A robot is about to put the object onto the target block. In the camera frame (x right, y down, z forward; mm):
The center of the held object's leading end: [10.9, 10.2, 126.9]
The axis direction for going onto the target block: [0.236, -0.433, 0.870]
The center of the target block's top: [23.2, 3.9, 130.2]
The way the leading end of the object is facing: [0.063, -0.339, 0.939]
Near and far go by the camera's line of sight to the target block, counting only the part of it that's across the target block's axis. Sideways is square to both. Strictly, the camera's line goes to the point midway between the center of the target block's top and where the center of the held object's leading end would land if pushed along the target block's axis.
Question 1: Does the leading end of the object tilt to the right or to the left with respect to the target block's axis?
left
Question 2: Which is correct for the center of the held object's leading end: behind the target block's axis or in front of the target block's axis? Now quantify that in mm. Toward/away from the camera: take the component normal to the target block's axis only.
behind, 5.7 mm
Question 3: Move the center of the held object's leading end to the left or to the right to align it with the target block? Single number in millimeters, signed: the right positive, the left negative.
9.9
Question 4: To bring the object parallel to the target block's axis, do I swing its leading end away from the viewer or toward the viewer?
toward
